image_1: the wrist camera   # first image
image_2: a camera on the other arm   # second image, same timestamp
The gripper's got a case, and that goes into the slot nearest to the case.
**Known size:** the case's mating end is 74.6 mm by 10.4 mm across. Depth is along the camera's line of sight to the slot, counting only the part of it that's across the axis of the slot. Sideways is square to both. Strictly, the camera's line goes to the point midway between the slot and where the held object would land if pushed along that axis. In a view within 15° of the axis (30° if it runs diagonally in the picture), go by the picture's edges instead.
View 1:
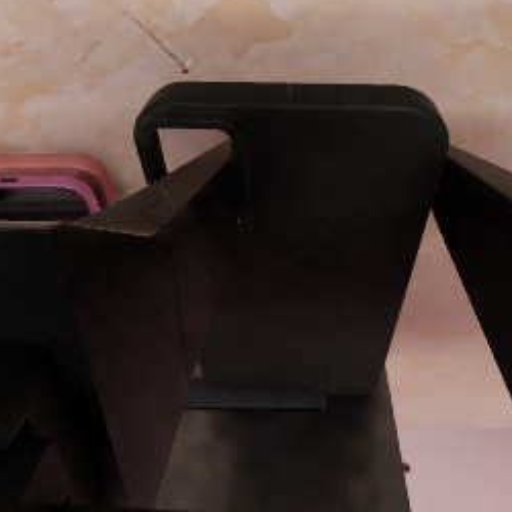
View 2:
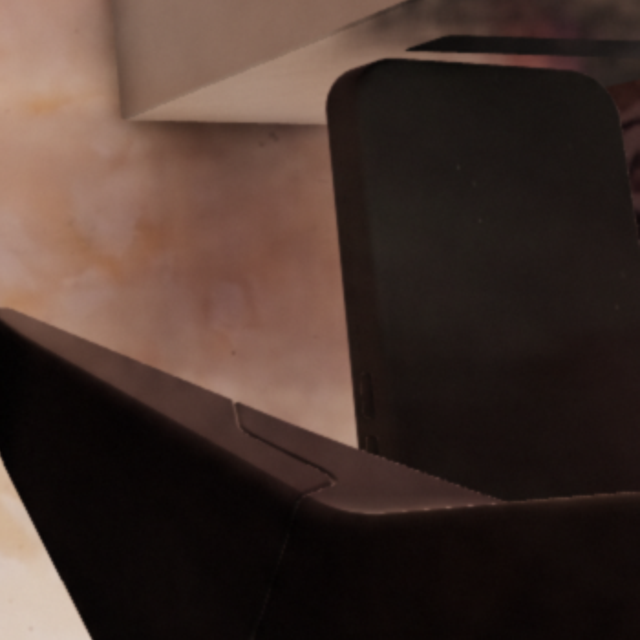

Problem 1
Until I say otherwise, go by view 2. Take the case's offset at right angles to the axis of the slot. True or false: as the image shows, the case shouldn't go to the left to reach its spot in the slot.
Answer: True
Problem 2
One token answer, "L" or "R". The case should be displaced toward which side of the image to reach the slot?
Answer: R
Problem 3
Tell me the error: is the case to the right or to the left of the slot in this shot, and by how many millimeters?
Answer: To the left, 17.3 millimeters
